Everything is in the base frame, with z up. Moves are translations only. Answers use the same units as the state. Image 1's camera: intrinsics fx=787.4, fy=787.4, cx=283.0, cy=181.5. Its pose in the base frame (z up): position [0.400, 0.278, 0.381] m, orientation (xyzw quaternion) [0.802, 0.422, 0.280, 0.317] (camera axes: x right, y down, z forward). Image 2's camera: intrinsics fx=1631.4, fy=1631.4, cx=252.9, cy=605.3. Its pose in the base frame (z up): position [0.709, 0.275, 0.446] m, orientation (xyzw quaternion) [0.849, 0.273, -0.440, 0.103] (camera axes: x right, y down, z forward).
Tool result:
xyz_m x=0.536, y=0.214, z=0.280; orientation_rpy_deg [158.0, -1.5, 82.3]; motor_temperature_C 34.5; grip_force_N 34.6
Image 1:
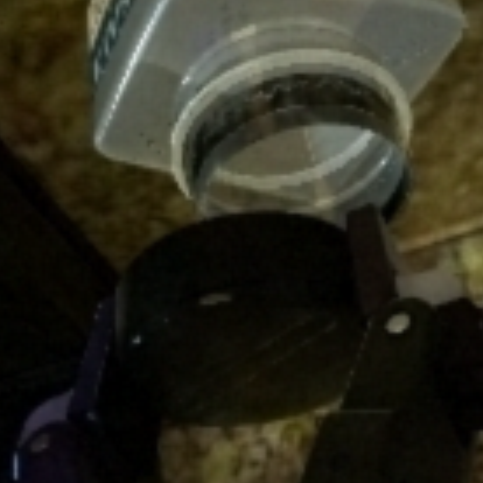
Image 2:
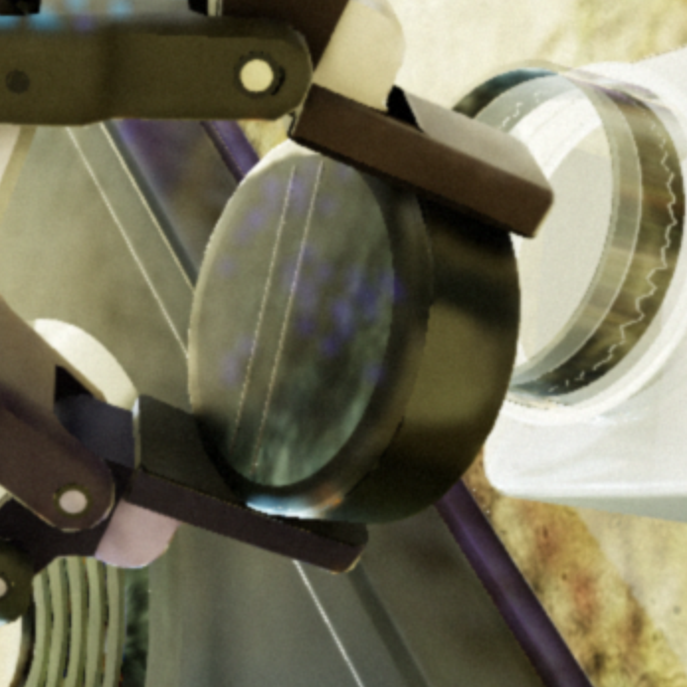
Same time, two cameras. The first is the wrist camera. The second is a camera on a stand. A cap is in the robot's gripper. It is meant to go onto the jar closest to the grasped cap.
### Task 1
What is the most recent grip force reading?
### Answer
34.6 N

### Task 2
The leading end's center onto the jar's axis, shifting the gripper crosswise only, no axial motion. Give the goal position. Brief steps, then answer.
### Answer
Now at x=0.536, y=0.214, z=0.280
Move by x=-0.003, y=0.020, z=0.000
x: 0.536 - 0.003 = 0.533
y: 0.214 + 0.020 = 0.234
z: 0.280 + 0.000 = 0.280
Answer: x=0.533, y=0.234, z=0.280

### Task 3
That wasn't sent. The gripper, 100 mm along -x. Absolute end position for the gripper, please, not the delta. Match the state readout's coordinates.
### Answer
x=0.436, y=0.214, z=0.280
